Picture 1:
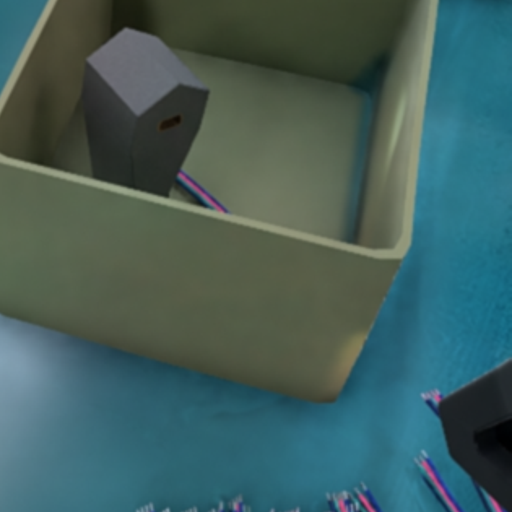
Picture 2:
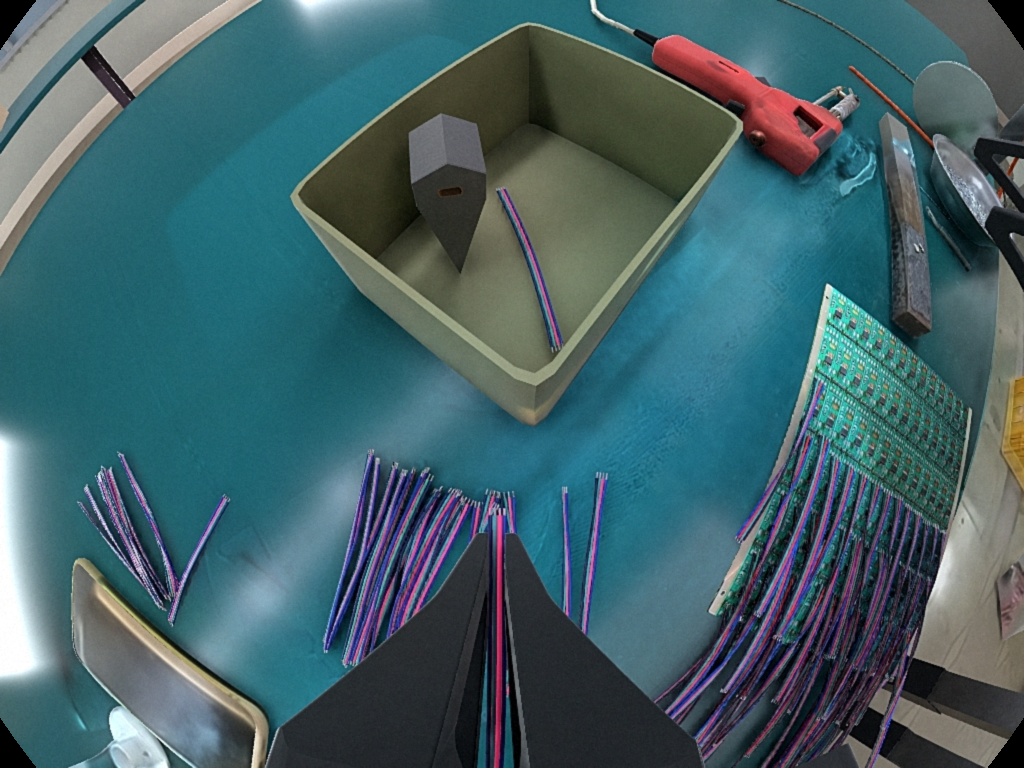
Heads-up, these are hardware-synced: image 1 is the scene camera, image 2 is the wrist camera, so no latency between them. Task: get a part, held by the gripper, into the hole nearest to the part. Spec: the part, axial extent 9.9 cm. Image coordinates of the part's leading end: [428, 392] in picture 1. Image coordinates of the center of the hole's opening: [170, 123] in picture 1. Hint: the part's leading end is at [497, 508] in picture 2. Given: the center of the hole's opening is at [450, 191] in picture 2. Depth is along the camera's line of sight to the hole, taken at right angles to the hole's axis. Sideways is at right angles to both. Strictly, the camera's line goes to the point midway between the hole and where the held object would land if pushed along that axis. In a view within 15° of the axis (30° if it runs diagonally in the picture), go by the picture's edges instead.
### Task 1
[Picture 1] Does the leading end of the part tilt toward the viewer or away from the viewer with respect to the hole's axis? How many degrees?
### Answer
Away, 16 degrees
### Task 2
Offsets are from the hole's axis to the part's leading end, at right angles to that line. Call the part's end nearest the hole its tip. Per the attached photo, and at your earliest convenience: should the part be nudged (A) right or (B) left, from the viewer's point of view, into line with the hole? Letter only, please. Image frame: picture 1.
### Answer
B
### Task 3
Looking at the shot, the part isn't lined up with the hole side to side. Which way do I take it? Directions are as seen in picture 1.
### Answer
Left
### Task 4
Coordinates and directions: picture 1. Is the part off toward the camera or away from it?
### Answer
toward
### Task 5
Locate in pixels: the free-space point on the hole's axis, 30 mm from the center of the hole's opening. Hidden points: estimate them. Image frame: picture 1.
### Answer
[230, 187]
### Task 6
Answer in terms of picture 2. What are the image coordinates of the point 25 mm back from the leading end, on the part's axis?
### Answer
[494, 598]
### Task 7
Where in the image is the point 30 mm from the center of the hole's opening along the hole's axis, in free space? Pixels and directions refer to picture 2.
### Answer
[459, 259]
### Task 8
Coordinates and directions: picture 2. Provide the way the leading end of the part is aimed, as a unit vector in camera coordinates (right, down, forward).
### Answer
[0.02, -0.90, 0.43]
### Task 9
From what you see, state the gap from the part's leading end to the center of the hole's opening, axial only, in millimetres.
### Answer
109.4 mm
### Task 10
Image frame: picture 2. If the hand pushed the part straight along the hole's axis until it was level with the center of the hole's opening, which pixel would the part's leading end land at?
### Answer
[449, 186]
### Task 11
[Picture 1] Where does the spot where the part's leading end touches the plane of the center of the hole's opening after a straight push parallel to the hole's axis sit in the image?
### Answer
[171, 116]
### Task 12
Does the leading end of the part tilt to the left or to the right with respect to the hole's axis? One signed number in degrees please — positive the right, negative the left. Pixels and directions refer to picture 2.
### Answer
11
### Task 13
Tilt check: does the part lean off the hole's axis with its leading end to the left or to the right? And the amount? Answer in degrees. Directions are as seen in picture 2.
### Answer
Right, 11 degrees
